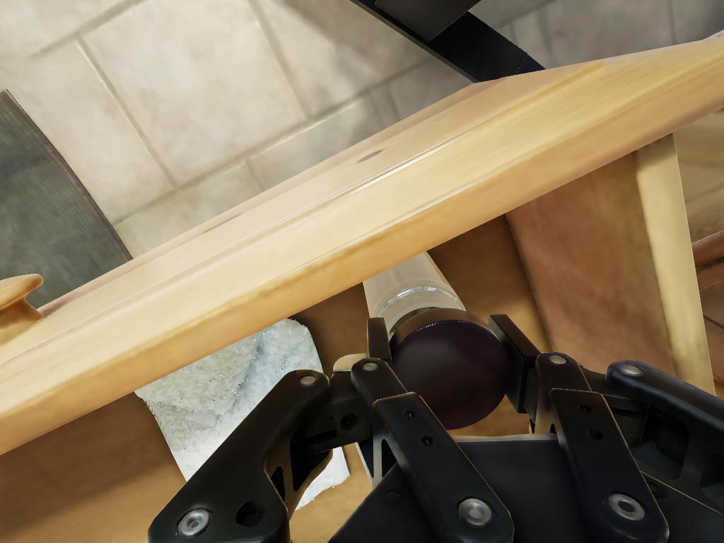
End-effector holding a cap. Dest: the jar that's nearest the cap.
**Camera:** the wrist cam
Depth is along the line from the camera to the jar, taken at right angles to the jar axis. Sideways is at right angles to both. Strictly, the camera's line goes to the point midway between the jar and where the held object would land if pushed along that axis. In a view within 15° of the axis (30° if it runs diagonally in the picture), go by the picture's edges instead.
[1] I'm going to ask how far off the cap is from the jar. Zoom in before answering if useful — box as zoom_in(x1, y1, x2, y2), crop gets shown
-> zoom_in(300, 260, 520, 480)
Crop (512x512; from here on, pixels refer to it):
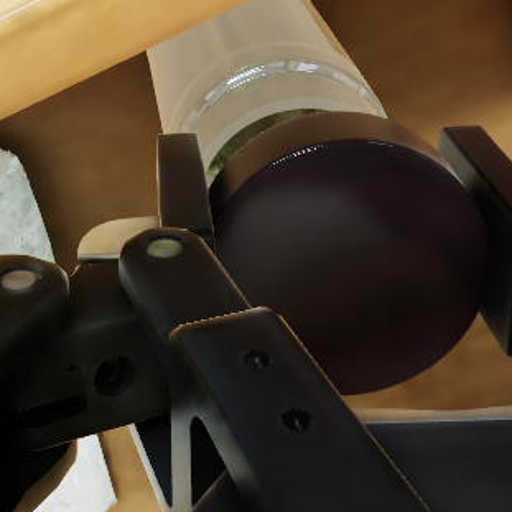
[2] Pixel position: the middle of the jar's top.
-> x=297, y=197
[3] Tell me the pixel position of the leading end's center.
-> x=331, y=236
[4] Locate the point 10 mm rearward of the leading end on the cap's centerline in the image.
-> x=344, y=268
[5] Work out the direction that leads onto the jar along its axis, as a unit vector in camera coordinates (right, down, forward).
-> [-0.07, -0.37, 0.93]
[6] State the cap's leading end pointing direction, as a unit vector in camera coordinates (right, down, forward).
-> [-0.01, -0.28, 0.96]
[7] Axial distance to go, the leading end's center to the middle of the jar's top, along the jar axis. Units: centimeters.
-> 1.06 cm
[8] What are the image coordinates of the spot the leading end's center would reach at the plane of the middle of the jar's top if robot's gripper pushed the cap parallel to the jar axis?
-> x=315, y=200
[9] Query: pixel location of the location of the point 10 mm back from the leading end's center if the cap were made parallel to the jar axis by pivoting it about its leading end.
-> x=347, y=273
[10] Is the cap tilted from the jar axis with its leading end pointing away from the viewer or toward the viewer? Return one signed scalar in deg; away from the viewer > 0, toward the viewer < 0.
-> 6
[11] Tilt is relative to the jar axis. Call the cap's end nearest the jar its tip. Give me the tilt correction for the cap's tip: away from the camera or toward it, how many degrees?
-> Toward the camera, 6°
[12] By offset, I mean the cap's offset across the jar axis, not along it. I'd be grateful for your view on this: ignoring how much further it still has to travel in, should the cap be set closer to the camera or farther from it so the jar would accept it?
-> closer
